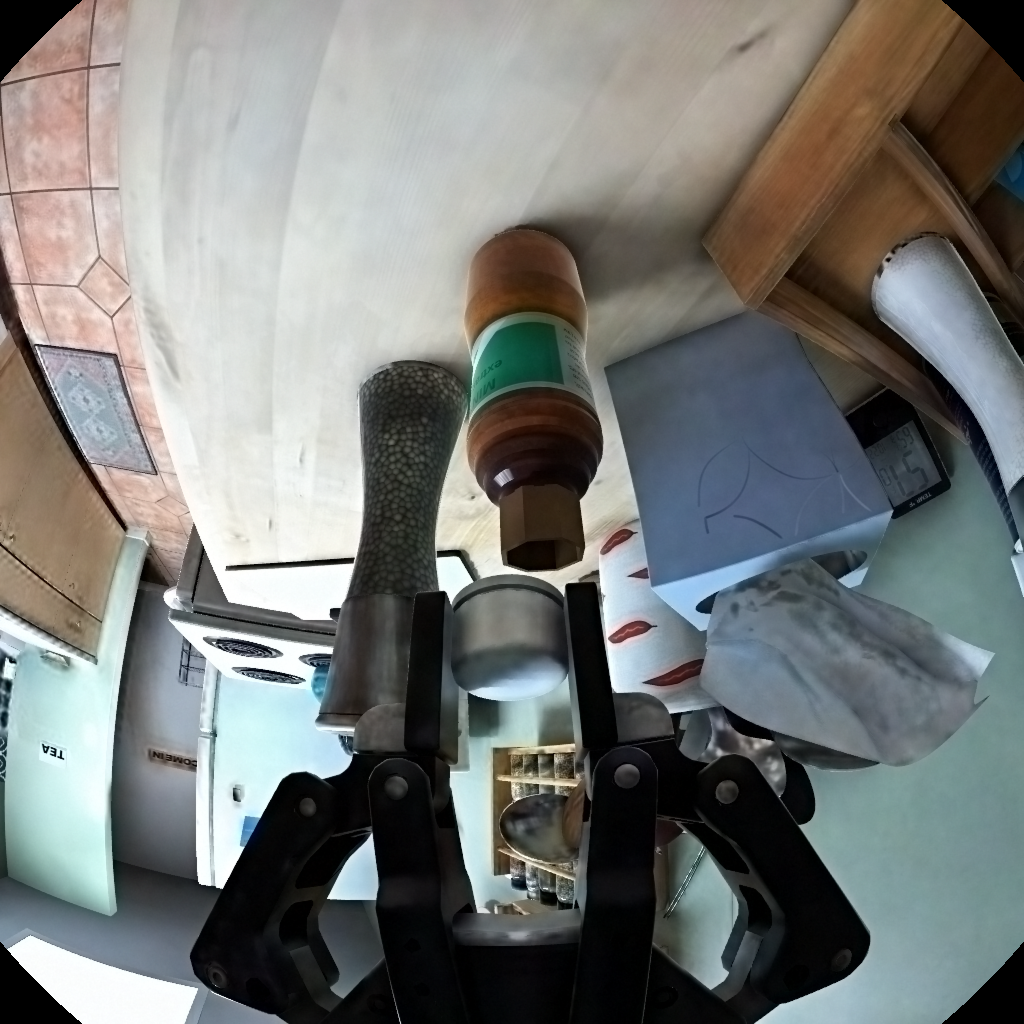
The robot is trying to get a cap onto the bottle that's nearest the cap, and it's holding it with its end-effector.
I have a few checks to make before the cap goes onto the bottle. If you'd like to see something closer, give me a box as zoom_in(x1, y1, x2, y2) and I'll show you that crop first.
zoom_in(370, 440, 660, 730)
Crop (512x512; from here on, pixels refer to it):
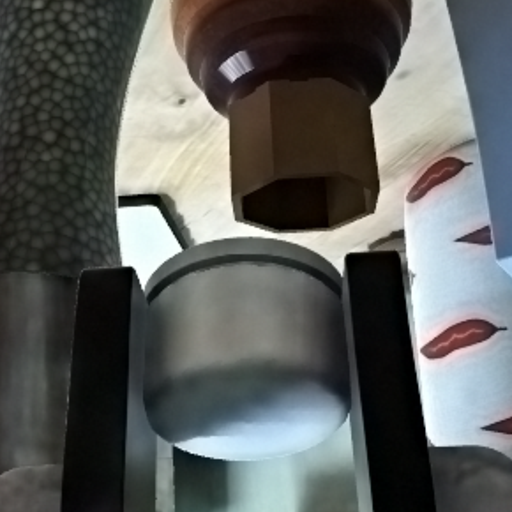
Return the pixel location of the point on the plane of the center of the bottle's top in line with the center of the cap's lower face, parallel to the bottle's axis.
[241, 199]
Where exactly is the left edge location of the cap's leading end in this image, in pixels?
[142, 307]
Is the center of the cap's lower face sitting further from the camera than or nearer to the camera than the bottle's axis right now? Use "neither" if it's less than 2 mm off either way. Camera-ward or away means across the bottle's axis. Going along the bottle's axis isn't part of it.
nearer
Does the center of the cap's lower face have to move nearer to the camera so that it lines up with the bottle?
no
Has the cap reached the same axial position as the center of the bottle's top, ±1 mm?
no
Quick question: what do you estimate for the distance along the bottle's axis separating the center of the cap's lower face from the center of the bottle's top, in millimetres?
16.8 mm
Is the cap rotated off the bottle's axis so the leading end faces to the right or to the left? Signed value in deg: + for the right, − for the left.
-1
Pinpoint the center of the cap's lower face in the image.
[245, 303]
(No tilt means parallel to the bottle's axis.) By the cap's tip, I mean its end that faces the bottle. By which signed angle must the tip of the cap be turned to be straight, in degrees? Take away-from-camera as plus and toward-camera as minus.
-20°
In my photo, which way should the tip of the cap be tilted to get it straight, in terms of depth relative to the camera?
Toward the camera
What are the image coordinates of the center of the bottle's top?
[305, 205]
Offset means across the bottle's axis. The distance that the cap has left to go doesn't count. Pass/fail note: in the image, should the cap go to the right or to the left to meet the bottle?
To the right
